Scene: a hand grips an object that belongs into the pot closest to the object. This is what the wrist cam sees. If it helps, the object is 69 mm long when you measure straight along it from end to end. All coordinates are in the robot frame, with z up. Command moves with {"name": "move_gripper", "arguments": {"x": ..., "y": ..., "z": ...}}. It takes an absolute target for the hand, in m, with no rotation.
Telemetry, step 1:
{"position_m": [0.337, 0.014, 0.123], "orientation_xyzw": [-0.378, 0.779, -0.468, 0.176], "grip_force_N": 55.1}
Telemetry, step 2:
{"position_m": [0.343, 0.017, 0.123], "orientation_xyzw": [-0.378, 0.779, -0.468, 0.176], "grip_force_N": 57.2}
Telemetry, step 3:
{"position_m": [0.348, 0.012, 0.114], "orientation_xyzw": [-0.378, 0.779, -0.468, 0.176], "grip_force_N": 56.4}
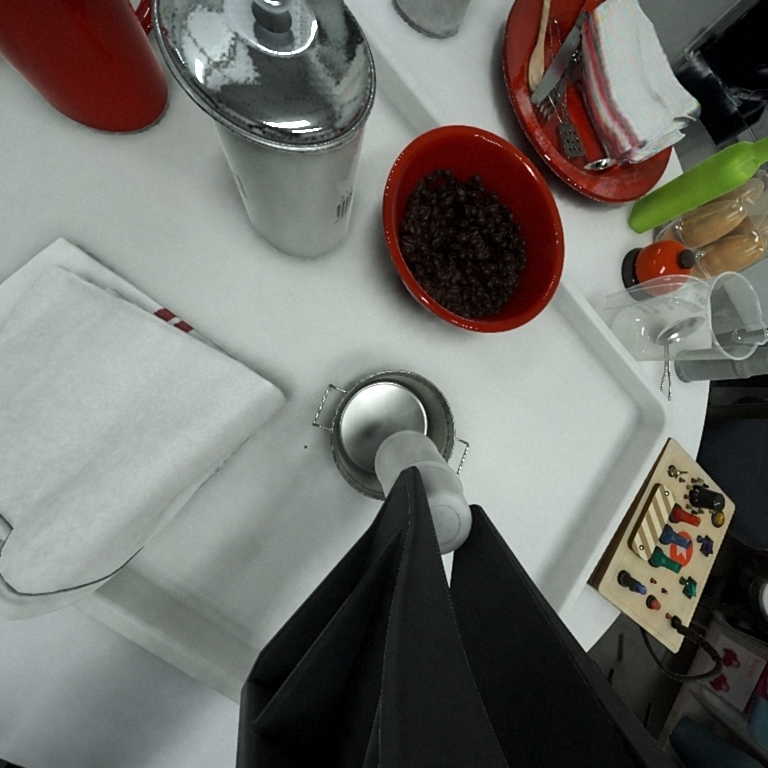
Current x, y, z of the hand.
[0.348, 0.012, 0.114]

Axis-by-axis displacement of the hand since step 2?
[0.005, -0.005, -0.009]
